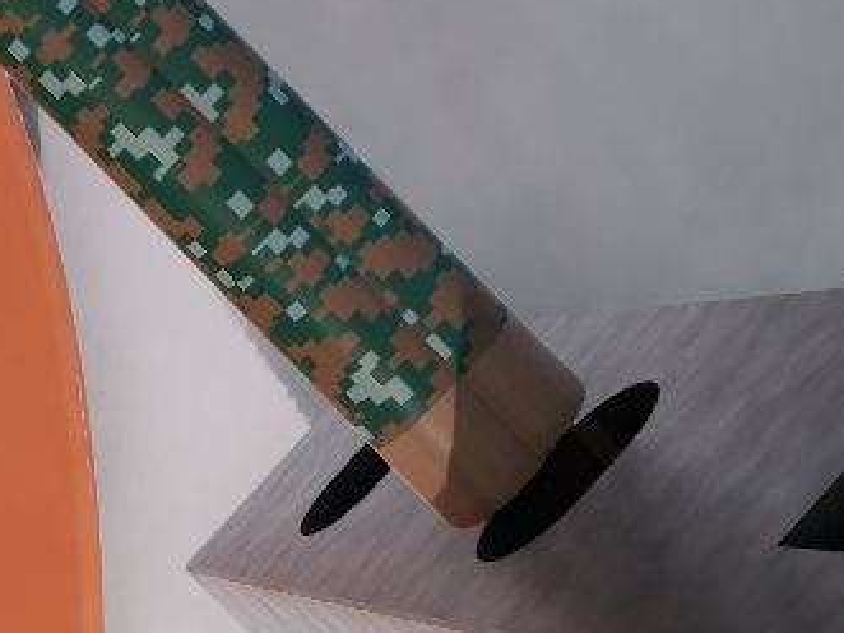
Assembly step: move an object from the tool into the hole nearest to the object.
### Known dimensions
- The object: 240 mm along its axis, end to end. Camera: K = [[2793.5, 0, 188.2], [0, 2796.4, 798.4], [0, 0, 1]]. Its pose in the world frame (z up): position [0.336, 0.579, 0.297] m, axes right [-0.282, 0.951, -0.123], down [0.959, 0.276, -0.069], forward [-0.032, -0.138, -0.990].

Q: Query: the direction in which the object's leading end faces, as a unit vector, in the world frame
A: [0.42, 0.82, -0.38]

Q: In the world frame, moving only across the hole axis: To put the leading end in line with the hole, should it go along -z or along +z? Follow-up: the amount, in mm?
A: 3 mm +z

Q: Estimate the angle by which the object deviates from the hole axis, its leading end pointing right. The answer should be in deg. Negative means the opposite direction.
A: +0.5

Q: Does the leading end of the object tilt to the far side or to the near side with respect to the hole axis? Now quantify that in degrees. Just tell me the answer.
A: 0.5° to the near side

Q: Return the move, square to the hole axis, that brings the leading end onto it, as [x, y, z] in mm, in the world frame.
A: [-0.3, 1.8, 3.5]

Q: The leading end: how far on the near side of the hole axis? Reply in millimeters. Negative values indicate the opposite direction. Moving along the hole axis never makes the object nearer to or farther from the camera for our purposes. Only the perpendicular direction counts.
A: -4

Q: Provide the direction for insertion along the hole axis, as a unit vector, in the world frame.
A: [0.43, 0.81, -0.39]

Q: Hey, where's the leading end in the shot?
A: (523, 462)

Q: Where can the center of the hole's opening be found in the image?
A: (566, 471)

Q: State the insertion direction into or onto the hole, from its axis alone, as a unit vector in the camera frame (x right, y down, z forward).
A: [0.70, 0.66, 0.26]

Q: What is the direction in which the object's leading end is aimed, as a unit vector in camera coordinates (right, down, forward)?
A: [0.71, 0.66, 0.25]

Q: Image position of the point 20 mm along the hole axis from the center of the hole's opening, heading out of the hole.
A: (366, 262)

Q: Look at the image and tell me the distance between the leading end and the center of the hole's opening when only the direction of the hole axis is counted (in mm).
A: 2
